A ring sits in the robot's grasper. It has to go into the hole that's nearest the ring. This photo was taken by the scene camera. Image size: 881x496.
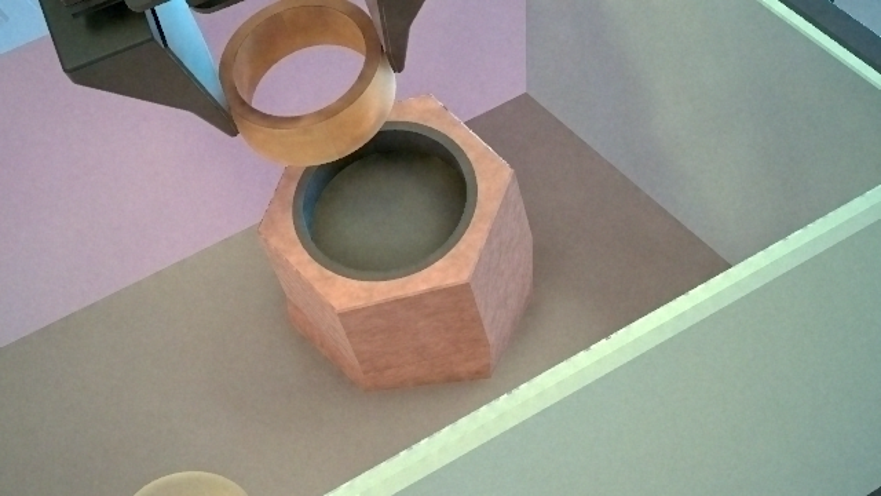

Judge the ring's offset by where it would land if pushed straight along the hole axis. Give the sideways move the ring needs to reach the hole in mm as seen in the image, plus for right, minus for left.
+7.1 mm
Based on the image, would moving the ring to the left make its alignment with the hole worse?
Yes
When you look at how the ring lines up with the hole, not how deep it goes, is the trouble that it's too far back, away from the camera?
Yes
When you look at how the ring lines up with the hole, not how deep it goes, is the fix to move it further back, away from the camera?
No
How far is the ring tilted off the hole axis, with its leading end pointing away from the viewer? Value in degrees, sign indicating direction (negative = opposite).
-2
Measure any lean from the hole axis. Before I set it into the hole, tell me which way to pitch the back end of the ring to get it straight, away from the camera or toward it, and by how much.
Toward the camera by 2°
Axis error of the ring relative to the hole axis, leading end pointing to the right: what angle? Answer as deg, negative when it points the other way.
1
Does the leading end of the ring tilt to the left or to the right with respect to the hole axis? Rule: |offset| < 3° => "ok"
ok
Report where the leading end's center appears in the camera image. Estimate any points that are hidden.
[315, 98]
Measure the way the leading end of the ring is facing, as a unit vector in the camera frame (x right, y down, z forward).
[0.21, 0.53, 0.82]
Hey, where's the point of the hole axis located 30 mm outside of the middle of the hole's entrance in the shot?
[360, 133]
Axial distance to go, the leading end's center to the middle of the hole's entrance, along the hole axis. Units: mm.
27.0 mm
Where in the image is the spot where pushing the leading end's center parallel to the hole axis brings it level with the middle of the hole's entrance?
[338, 158]
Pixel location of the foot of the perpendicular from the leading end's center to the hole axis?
[362, 140]
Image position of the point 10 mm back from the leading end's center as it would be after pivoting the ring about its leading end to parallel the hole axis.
[306, 75]
